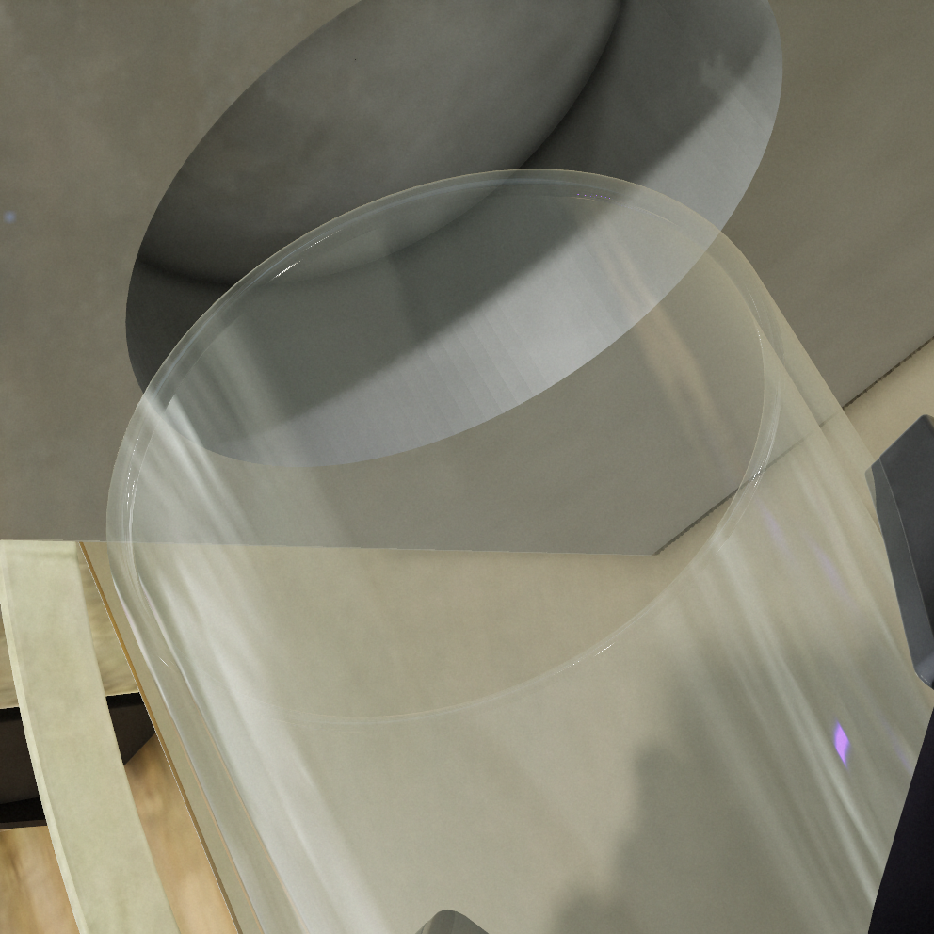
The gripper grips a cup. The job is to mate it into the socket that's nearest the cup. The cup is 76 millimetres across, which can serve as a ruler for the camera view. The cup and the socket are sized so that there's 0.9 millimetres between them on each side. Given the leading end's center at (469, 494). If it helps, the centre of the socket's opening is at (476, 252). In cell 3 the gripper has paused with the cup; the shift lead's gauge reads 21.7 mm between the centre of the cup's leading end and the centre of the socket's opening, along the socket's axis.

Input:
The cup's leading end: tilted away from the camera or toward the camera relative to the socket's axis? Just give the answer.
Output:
away
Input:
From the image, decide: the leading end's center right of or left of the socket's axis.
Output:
left
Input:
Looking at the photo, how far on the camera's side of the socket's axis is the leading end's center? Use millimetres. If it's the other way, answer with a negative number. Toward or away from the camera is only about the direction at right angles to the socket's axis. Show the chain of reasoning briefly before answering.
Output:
Leading end at (469, 494), socket at (476, 252)
Gap along the axis ≈ 21.7 mm
Pushed straight in, it lands at (387, 345)
Its miss has a component of 33.8 px away from the camera
Scale that way ≈ 4.79 px/mm
Offset = 33.8 / 4.79 = 7.1 mm
Answer: -7.1
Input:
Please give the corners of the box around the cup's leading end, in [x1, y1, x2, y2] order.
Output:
[106, 164, 779, 725]
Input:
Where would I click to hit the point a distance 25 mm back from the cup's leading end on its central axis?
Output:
(558, 662)
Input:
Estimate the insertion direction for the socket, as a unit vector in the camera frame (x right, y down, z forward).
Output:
[-0.45, -0.80, 0.40]
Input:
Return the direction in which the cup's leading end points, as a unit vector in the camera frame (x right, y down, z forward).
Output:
[-0.34, -0.62, 0.70]
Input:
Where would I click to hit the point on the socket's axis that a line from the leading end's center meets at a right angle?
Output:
(570, 403)
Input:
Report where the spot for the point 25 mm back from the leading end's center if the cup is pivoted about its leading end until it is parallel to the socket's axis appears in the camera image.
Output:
(581, 693)
